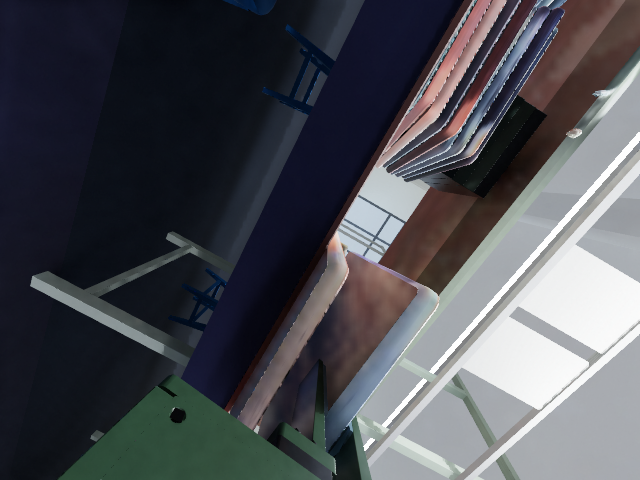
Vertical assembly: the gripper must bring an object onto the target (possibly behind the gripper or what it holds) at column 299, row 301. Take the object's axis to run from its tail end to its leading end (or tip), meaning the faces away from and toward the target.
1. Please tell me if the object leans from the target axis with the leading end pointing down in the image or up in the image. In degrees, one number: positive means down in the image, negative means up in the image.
-7

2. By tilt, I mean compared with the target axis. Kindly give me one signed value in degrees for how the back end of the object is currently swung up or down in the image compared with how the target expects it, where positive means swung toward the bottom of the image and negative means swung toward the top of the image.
+7°

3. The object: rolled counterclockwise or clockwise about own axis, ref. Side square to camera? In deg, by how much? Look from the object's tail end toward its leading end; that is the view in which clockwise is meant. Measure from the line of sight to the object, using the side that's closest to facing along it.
16° counterclockwise

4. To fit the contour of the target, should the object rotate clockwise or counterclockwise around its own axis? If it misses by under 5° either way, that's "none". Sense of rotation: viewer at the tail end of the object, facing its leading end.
counterclockwise
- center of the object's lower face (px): [319, 322]
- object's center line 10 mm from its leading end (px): [326, 327]
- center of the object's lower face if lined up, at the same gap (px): [321, 314]
